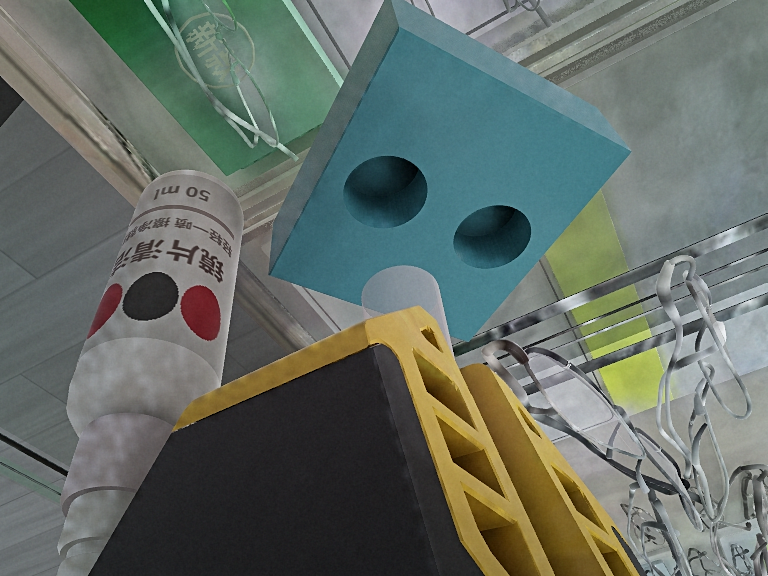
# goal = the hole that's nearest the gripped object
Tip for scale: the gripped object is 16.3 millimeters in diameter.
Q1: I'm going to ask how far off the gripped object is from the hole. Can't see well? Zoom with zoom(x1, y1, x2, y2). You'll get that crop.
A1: zoom(260, 140, 530, 410)
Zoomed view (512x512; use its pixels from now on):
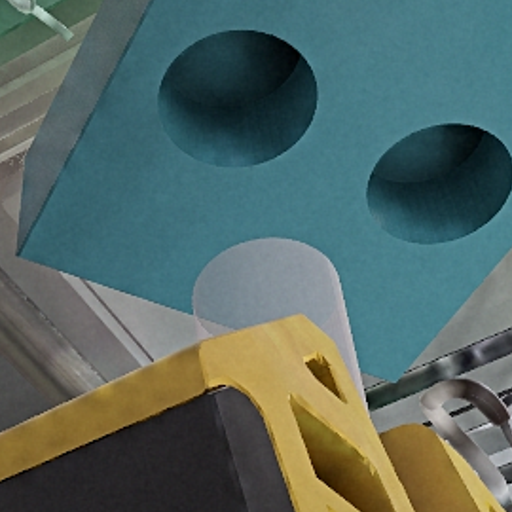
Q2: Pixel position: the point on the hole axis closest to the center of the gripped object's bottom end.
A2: (263, 265)
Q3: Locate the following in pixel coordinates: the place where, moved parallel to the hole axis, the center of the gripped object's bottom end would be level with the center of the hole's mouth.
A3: (241, 130)
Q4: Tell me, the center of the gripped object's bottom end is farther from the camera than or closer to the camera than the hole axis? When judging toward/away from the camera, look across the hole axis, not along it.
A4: farther
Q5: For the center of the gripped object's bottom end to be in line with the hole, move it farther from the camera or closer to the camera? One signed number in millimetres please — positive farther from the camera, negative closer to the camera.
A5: -4.4
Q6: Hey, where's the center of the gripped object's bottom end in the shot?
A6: (266, 295)
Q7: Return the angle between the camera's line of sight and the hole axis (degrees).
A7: 32.7
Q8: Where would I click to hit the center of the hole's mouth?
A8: (238, 101)
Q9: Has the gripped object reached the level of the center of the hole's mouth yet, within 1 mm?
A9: no
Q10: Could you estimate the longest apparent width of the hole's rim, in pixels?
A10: 161
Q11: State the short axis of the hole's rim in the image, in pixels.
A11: 136
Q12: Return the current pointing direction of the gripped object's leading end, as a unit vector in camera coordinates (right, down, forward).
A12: [-0.09, -0.65, 0.75]
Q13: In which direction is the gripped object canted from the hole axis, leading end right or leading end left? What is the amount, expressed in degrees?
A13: 0.4° left
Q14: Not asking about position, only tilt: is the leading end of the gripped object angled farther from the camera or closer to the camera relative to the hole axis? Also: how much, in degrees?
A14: 0.0°
